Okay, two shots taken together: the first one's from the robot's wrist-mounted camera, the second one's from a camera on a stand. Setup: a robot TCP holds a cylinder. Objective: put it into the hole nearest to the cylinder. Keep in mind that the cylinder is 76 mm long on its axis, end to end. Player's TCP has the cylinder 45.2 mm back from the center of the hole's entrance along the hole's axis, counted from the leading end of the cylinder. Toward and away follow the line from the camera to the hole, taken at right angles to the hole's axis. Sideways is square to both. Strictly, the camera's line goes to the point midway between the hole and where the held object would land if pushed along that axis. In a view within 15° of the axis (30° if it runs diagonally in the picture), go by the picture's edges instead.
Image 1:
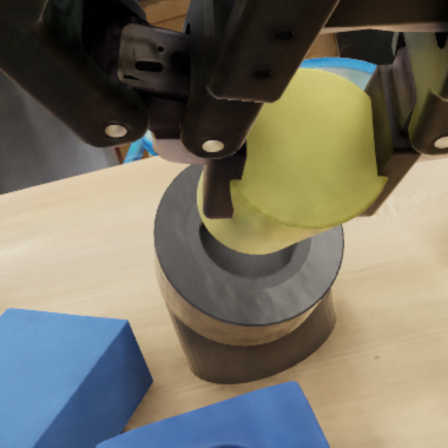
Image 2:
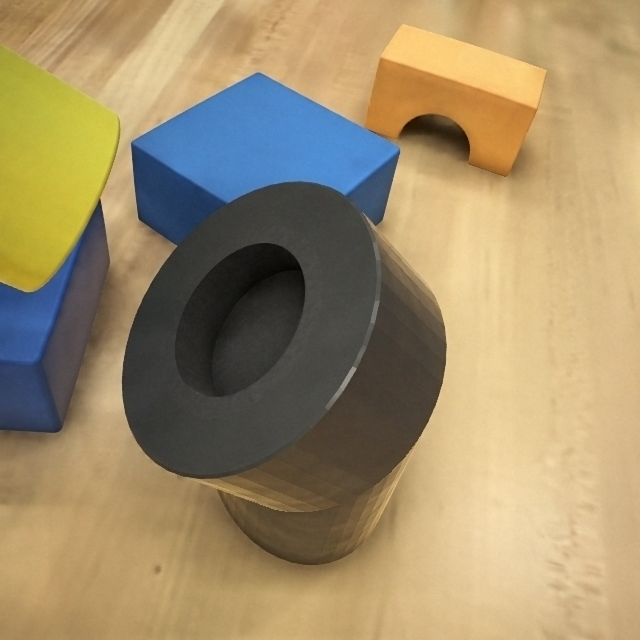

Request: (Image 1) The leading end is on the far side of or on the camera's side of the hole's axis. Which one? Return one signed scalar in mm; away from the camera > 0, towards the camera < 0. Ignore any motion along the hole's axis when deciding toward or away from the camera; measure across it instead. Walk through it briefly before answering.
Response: Image 1: leading end at (254, 198), hole at (249, 231)
Image 2: leading end at (71, 202), hole at (236, 316)
Let g be the gap along the axis, d the offset away from image 1's camera, and s the offset to the right in image 1
s ≈ -1.9 mm
In image 1 it looks 11.0 mm out along the axis: 0.39 g + 0.92 d + 0.01 s = 11.0
In image 2 it looks 39.0 mm out along the axis: 0.75 g - 0.65 d - 0.12 s = 39.0
Solving: g = 45.4 mm, d = -7.3 mm
Final answer: -7.3

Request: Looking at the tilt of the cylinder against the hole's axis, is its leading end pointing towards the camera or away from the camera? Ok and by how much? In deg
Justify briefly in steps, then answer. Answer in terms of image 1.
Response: If it were straight, the cylinder would be seen about 26° from end-on
It's seen about 13° from end-on
Its tail end leans 26 - 13 = 13° towards the camera, so its leading end points away from the camera
Final answer: 13° away

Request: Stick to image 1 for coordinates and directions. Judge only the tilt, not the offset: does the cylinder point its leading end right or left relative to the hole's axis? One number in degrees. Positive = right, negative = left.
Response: -6
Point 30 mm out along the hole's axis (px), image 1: (259, 200)
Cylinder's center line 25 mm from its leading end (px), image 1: (267, 184)
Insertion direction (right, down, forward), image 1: [-0.01, 0.42, 0.91]
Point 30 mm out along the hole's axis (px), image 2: (144, 254)
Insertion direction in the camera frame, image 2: [0.54, 0.42, 0.73]
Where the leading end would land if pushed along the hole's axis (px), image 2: (221, 303)
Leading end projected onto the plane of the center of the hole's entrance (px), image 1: (239, 246)
